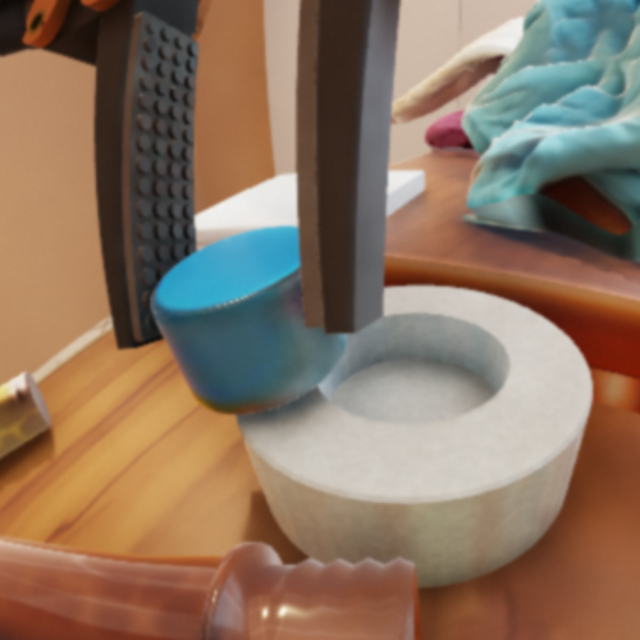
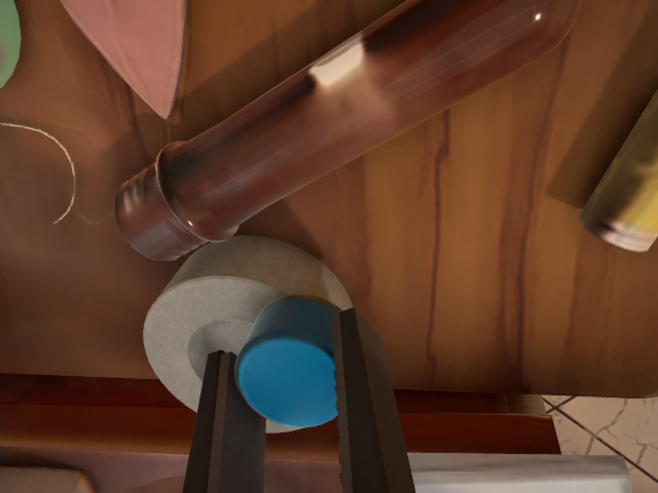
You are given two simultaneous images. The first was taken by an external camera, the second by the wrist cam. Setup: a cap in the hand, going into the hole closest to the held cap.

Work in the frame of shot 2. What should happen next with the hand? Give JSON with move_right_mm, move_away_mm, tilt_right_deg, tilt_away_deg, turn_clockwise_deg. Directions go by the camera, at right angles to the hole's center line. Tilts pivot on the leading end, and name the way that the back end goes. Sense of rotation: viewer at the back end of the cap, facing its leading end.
{"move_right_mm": -16.1, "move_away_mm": 23.1, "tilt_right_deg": 1, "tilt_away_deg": 6, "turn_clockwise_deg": 0}
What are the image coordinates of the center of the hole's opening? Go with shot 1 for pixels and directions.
x=411, y=358
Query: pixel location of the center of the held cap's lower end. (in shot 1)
x=266, y=356
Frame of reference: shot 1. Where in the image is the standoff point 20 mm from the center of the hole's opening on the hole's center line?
x=408, y=261
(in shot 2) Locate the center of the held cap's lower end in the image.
x=305, y=339
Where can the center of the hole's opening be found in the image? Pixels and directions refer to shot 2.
x=242, y=363
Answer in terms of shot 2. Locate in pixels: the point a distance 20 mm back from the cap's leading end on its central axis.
x=291, y=382
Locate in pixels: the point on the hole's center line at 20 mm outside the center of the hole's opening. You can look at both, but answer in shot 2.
x=220, y=411
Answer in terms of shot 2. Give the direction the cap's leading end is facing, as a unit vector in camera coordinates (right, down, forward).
[0.15, -0.42, 0.90]
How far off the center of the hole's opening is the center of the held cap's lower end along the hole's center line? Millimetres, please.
2.9 mm
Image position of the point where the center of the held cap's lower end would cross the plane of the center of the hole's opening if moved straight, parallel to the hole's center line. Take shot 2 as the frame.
x=307, y=333
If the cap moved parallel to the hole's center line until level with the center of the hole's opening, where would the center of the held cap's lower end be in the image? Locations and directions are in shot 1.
x=269, y=369
